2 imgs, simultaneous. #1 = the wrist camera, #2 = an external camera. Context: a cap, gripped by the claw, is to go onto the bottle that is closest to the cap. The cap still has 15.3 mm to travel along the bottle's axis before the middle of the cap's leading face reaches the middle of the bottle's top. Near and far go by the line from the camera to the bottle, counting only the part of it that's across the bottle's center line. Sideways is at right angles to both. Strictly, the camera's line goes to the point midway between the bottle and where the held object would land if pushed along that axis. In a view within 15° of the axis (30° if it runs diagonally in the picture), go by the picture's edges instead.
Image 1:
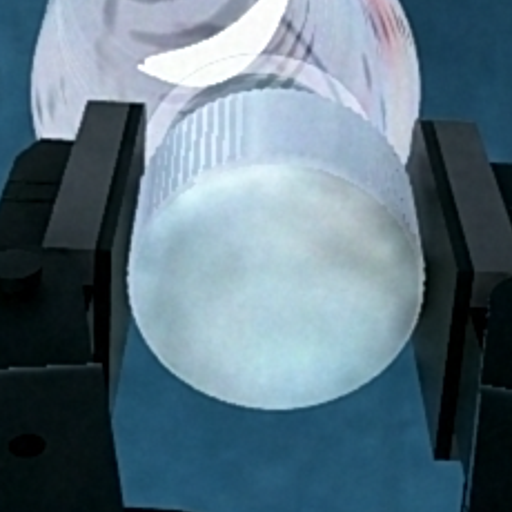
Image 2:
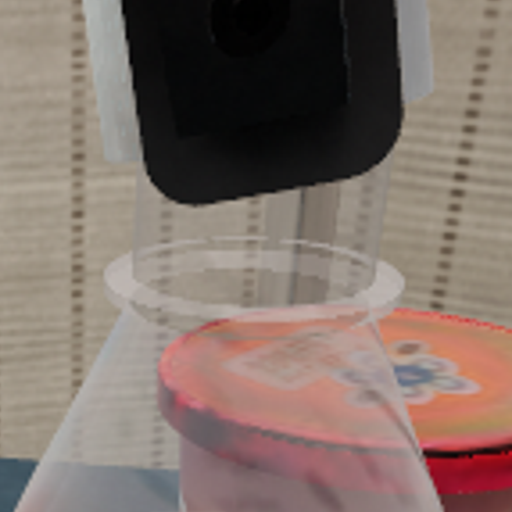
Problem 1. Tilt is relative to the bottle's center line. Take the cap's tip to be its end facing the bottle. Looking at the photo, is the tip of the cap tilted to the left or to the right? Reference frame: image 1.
To the right.
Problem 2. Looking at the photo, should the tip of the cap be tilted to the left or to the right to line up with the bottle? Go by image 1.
To the left.
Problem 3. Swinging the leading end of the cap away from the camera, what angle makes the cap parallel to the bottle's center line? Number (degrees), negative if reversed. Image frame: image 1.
10
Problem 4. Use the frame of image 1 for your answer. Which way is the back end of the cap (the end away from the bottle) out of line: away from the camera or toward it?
Away from the camera
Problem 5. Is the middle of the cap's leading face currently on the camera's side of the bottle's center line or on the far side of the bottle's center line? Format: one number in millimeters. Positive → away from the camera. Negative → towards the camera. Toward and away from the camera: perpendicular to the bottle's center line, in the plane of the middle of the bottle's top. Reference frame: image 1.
0
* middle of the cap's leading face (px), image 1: [275, 211]
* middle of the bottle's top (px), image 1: [258, 176]
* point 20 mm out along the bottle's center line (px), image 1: [276, 222]
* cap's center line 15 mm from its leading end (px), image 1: [275, 279]
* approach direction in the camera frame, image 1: [-0.08, -0.19, 0.98]
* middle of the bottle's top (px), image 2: [250, 270]
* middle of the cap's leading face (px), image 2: [263, 127]
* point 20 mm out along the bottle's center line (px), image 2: [269, 78]
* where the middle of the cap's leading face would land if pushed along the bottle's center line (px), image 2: [249, 271]
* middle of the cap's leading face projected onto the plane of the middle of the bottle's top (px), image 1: [261, 177]
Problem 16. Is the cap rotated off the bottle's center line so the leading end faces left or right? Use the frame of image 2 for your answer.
right
